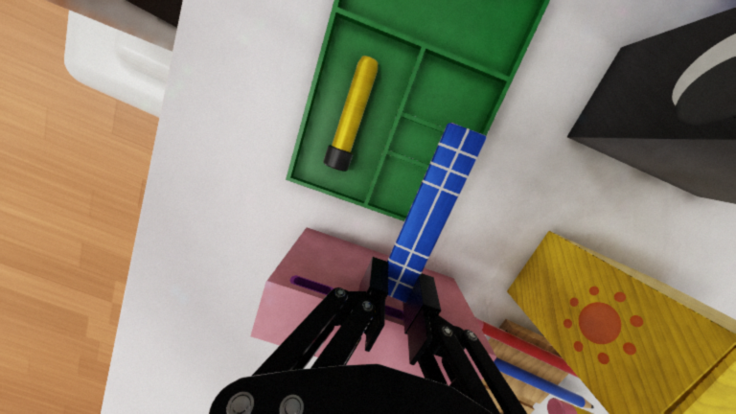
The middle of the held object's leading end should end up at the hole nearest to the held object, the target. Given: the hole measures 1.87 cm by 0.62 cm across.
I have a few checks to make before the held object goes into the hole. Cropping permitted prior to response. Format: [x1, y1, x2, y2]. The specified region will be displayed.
[340, 160, 520, 340]
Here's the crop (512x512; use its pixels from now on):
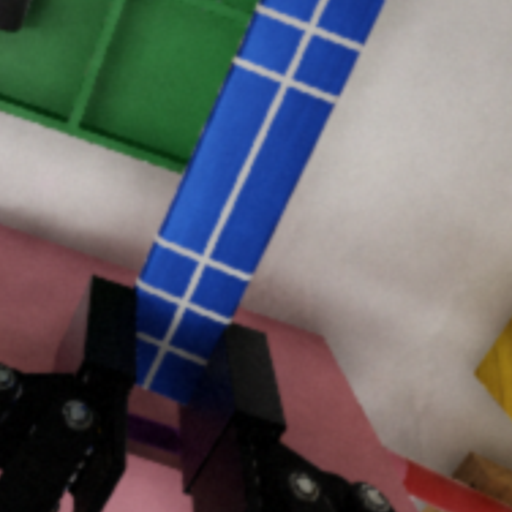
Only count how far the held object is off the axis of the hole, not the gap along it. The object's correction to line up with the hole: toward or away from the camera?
Away
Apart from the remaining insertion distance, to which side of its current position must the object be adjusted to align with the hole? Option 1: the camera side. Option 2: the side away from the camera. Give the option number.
2
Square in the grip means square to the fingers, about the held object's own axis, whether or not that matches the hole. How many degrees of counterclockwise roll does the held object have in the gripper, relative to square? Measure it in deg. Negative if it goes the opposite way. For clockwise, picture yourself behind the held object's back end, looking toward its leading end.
-8
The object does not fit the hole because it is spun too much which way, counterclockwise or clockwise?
clockwise
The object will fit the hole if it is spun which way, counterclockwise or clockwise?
counterclockwise
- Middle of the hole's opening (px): [130, 425]
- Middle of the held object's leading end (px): [144, 385]
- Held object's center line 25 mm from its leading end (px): [204, 255]
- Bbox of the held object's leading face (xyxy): [98, 361, 189, 411]
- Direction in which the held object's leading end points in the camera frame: [-0.35, 0.90, 0.25]
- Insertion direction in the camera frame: [-0.34, 0.90, 0.27]
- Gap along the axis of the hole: 10.9 mm
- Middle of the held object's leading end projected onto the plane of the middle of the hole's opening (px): [120, 437]
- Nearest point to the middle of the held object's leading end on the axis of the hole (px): [153, 375]
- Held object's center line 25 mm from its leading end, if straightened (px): [202, 256]
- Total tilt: 1 degree
